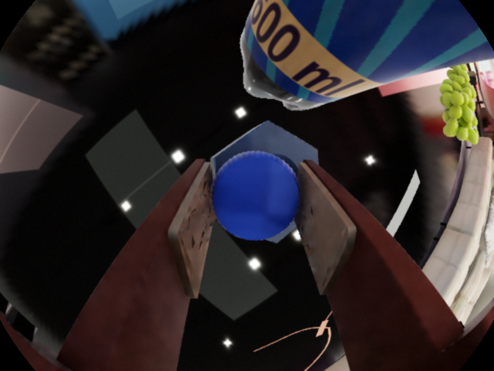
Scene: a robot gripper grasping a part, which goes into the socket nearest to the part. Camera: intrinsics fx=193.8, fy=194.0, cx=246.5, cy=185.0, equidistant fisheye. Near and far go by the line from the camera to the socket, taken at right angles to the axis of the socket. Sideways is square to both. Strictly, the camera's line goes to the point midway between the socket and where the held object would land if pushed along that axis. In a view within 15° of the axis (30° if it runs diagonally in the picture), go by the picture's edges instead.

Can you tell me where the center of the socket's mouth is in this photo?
(273, 184)

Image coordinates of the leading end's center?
(253, 189)

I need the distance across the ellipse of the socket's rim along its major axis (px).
62

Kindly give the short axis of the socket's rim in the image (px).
57

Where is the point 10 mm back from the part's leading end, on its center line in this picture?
(255, 196)

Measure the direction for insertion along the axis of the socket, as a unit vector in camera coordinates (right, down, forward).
[-0.25, -0.13, 0.96]

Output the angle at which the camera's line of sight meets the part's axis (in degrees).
13

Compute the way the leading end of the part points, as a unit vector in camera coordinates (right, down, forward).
[-0.02, -0.20, 0.98]

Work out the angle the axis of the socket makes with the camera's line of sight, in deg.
24

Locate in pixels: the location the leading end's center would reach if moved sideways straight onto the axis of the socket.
(289, 189)

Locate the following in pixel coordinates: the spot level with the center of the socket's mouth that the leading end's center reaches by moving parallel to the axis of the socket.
(243, 184)

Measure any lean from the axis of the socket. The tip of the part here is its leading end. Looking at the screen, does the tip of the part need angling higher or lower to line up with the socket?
Lower

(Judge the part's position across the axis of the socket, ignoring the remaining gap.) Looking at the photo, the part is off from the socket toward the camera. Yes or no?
Yes

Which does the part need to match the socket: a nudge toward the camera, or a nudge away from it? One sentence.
It needs a nudge away from the camera.

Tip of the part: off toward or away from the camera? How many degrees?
Away, 11°

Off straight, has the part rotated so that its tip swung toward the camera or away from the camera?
Away from the camera
